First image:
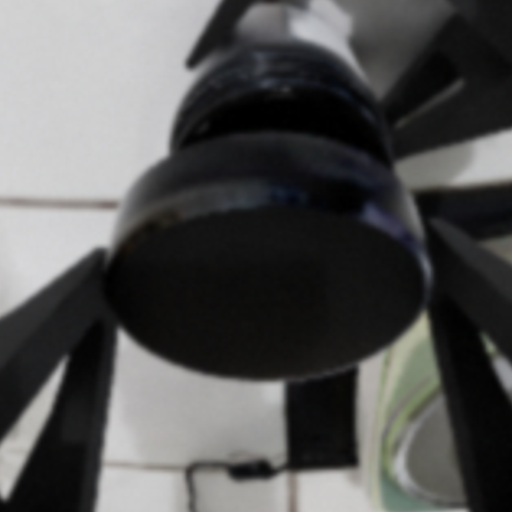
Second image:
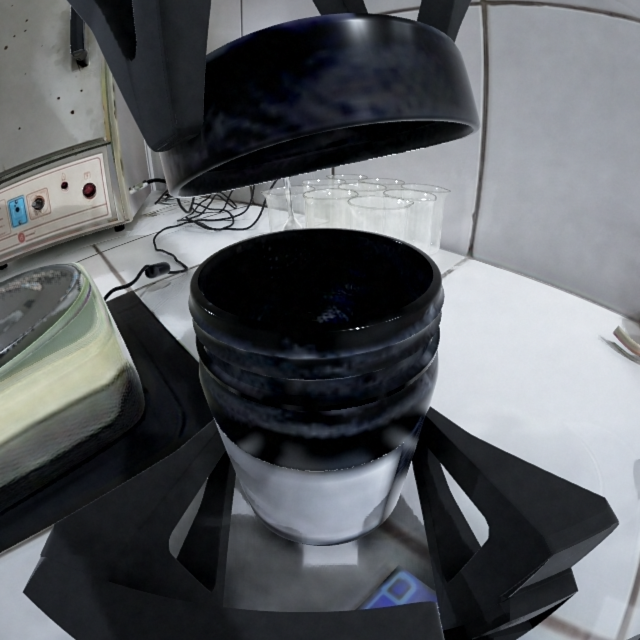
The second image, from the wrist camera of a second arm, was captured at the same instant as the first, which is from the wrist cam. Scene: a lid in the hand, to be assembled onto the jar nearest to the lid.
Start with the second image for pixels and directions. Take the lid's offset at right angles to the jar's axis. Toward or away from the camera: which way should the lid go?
Toward the camera
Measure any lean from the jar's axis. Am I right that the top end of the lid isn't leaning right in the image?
Yes
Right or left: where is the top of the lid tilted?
left
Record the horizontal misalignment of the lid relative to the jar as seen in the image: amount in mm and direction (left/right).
3 mm right
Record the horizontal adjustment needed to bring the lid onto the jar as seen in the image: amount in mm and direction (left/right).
3 mm left
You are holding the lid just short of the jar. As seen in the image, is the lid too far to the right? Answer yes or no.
Yes
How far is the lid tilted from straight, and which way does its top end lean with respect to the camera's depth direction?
10 degrees, top end away from the camera
